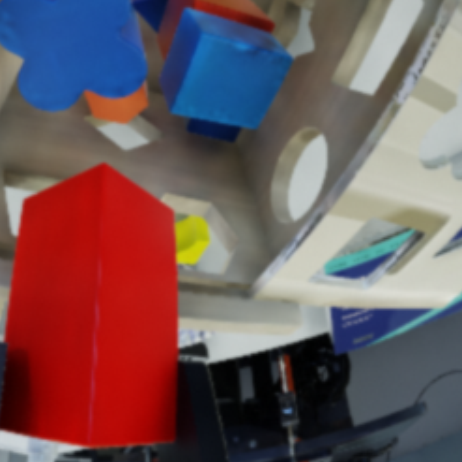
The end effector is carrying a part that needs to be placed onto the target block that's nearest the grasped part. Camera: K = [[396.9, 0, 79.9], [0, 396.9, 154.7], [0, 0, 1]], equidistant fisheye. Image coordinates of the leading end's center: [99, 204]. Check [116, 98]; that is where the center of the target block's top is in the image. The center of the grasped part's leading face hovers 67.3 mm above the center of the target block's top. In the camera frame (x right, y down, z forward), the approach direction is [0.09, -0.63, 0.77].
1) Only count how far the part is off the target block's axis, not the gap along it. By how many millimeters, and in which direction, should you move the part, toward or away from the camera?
8.3 mm away from the camera
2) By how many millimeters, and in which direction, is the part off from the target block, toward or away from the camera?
8.3 mm toward the camera
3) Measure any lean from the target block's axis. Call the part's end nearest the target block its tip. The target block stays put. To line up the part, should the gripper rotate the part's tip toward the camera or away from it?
Rotate the tip 14° away from the camera.
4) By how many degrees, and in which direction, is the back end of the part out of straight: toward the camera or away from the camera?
14°, away from the camera
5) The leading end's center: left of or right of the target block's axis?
Left
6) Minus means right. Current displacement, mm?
3.6 mm
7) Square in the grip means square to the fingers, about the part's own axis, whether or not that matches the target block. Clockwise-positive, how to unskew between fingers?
-36°
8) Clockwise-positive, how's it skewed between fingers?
+36°
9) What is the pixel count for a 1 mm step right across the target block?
2.4
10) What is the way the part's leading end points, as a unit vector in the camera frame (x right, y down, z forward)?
[0.08, -0.80, 0.59]
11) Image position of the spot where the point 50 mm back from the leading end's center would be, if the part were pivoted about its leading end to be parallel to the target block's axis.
[82, 391]
